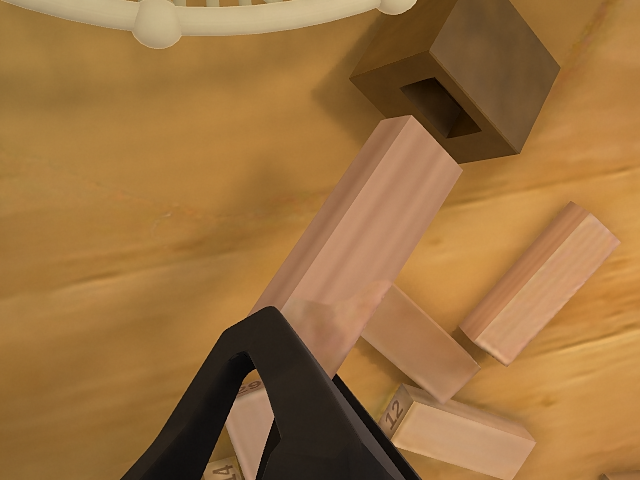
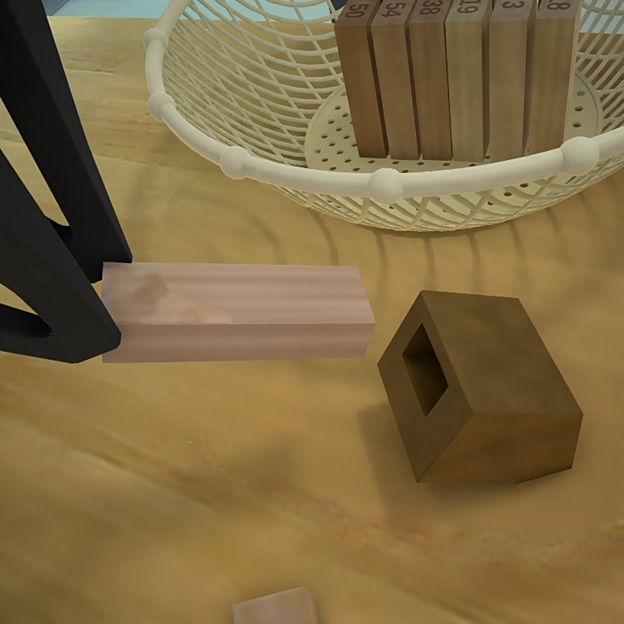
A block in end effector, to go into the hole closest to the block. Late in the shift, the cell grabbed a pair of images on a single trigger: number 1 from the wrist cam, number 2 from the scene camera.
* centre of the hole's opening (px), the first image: (440, 109)
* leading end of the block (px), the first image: (422, 144)
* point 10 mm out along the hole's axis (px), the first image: (426, 135)
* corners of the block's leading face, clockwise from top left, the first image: (381, 119), (412, 113), (464, 169), (431, 171)
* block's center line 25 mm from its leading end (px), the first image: (372, 220)
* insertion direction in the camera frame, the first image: [0.46, -0.81, 0.36]
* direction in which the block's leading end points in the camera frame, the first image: [0.54, -0.80, 0.28]
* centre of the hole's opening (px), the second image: (423, 369)
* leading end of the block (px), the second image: (360, 311)
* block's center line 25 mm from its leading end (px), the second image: (269, 311)
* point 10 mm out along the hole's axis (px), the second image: (392, 368)
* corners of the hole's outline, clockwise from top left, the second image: (422, 321), (449, 386), (425, 418), (401, 354)
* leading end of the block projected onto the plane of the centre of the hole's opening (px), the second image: (434, 316)
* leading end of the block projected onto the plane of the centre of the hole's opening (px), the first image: (457, 80)
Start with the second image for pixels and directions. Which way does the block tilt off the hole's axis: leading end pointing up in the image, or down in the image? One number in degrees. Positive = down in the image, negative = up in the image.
-4
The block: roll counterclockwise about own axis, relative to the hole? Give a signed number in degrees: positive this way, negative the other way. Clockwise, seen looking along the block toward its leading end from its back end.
1
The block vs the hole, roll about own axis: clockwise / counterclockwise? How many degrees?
1° counterclockwise
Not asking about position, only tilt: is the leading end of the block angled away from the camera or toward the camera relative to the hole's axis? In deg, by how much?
6° toward
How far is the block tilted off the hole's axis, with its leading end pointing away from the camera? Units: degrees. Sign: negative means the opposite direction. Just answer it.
-6
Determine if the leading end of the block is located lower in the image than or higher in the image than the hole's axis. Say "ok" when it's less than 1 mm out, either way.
higher
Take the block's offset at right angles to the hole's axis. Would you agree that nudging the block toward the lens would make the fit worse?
Yes
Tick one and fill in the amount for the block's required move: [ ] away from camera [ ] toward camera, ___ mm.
Away from camera, 5 mm
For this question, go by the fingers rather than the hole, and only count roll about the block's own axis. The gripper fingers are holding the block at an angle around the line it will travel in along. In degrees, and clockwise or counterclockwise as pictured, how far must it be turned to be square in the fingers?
8 degrees, clockwise
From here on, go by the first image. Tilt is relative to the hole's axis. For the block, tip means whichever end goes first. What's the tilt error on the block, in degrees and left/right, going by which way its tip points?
4° right
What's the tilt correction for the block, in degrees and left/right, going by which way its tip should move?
4° left
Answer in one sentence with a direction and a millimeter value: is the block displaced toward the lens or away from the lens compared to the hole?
It is displaced 16 mm toward the lens.
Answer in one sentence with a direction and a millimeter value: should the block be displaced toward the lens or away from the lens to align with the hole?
It should be displaced 16 mm away from the lens.
